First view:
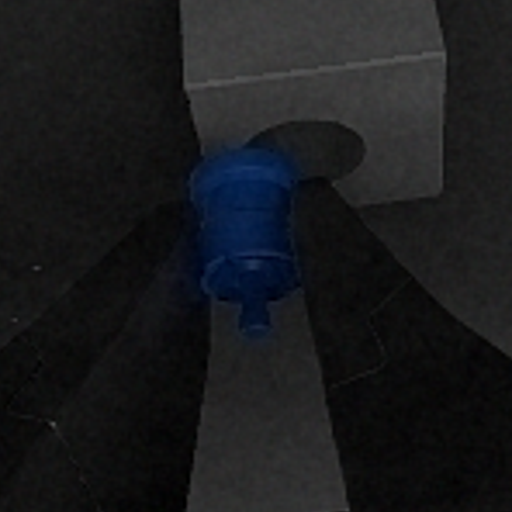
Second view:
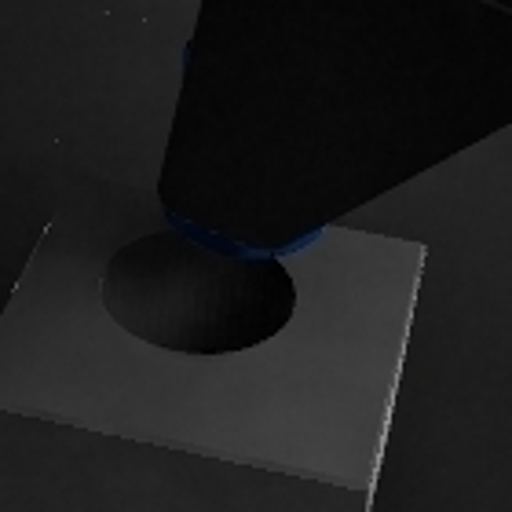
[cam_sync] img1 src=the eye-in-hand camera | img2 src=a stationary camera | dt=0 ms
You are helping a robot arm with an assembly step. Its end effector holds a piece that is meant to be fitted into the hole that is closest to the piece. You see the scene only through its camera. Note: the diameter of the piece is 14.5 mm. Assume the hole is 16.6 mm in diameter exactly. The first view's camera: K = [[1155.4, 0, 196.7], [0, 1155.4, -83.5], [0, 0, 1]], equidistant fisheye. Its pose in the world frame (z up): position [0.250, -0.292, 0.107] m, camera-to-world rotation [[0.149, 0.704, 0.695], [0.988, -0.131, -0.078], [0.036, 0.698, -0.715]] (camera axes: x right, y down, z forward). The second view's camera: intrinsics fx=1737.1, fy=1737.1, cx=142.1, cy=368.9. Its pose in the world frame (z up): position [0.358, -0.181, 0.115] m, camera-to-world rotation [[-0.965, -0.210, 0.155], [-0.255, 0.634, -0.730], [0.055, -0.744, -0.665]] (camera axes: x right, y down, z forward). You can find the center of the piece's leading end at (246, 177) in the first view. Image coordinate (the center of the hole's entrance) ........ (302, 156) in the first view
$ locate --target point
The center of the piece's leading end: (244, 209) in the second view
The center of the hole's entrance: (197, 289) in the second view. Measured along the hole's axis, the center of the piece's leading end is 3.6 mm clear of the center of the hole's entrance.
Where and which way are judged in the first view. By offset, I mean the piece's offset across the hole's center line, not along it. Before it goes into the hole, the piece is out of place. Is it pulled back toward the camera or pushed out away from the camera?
Pulled back
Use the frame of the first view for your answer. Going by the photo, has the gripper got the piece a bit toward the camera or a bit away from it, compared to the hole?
A bit toward the camera, 1.7 mm.
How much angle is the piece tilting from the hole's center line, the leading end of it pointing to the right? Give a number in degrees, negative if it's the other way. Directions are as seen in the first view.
0
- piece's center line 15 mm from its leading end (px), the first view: (252, 279)
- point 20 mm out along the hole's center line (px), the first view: (317, 291)
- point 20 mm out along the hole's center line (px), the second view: (217, 87)
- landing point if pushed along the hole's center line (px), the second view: (240, 243)
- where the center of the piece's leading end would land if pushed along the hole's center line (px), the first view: (244, 154)
